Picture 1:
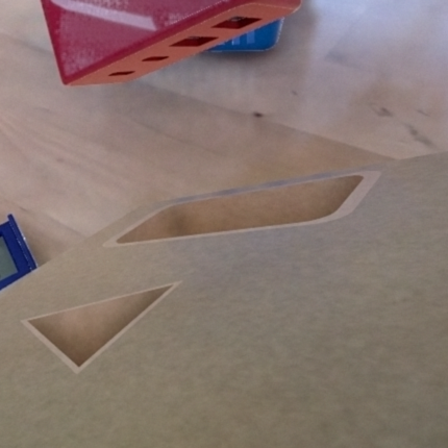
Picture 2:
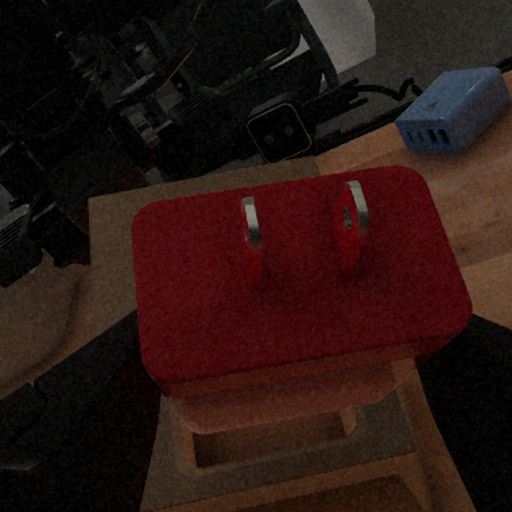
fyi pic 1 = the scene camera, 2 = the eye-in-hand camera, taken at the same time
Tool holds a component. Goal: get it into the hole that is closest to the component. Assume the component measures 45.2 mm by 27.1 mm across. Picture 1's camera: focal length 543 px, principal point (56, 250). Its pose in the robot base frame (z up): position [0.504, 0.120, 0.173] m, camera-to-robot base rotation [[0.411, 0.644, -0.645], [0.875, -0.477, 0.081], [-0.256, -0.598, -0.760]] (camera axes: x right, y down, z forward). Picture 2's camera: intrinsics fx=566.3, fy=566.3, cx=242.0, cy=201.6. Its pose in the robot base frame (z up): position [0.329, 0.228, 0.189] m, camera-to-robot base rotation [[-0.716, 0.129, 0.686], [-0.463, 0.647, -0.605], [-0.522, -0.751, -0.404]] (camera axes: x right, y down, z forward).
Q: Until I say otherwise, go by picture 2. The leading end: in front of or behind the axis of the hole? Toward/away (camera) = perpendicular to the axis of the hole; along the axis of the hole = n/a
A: In front

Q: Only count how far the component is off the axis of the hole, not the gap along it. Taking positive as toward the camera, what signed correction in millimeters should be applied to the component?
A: -1.1 mm

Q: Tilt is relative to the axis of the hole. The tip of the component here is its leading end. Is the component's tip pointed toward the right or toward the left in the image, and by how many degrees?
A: Toward the left, 2.7°

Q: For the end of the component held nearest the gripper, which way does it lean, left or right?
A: right

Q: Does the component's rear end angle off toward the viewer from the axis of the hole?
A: Yes

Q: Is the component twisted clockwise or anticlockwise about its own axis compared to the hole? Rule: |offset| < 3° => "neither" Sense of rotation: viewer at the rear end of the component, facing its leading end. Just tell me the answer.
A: neither

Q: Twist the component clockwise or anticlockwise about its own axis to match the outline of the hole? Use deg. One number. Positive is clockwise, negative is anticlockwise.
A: -1.5
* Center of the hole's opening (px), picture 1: (231, 210)
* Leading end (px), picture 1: (174, 50)
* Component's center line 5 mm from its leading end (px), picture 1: (168, 26)
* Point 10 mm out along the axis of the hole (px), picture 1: (219, 165)
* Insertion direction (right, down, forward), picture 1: [0.31, 0.93, 0.21]
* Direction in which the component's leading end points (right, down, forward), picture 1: [0.26, 0.96, 0.10]
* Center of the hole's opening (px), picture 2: (263, 398)
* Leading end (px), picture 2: (277, 356)
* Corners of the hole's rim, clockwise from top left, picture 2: (174, 366), (330, 333), (360, 433), (187, 471)
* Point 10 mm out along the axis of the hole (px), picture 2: (262, 387)
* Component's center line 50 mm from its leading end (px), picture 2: (292, 275)
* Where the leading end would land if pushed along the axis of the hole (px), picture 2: (278, 401)
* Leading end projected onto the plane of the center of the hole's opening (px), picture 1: (217, 210)
